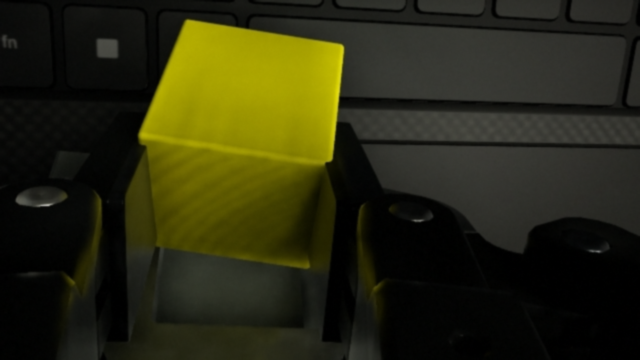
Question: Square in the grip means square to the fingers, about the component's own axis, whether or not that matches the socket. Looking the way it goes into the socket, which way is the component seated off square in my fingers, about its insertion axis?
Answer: Clockwise

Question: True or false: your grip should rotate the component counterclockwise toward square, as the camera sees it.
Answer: True

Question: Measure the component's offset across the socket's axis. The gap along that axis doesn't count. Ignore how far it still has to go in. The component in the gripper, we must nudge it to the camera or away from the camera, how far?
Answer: To the camera, 12 mm.

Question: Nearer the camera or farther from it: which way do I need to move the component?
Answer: Nearer the camera.

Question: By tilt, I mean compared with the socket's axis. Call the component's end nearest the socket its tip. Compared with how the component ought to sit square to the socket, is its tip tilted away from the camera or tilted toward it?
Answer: Away from the camera

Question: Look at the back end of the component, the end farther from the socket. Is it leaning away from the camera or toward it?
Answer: Toward it

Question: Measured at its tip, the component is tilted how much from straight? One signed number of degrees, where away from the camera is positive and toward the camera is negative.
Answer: +5°

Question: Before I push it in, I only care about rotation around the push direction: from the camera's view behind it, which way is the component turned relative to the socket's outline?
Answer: Clockwise

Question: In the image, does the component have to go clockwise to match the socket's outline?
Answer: No.

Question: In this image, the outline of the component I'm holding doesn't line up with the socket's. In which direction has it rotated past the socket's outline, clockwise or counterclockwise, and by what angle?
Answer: Clockwise, 9°.

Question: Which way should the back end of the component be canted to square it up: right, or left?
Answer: It should be canted right.

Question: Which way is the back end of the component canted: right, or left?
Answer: It's canted left.

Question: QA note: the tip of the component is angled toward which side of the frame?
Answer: Right
